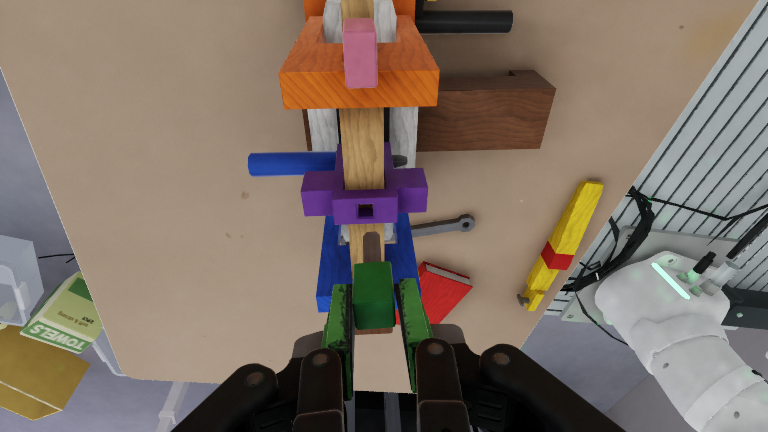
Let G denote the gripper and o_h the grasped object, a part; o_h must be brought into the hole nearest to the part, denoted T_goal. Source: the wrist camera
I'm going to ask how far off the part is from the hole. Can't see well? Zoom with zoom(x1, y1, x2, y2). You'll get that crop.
zoom(310, 160, 440, 290)
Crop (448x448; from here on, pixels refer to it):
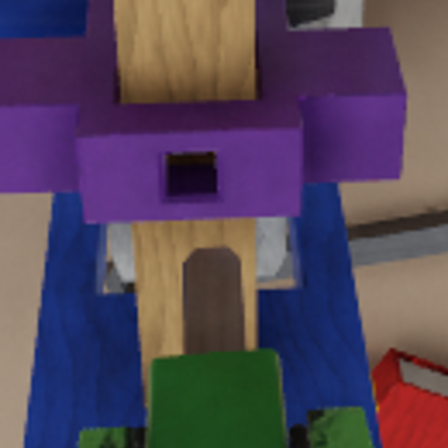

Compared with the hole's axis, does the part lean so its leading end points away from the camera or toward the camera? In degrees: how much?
4 deg away

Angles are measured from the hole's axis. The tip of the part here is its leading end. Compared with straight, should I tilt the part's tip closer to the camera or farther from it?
Closer to the camera.

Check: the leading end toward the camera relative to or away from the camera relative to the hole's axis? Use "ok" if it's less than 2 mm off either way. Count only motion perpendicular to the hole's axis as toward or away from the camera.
Toward

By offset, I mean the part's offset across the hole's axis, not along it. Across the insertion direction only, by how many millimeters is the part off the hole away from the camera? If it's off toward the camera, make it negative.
-5.4 mm

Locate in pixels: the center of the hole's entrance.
(191, 177)

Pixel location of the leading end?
(213, 260)

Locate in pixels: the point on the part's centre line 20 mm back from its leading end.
(216, 351)

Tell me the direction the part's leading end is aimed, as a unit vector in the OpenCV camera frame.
[-0.05, -0.55, 0.83]

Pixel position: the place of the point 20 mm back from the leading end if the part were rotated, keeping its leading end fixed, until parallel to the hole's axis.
(216, 359)

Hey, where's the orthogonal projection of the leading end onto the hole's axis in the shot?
(193, 289)

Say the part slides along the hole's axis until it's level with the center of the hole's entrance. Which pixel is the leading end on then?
(208, 149)

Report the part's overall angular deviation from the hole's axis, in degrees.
4
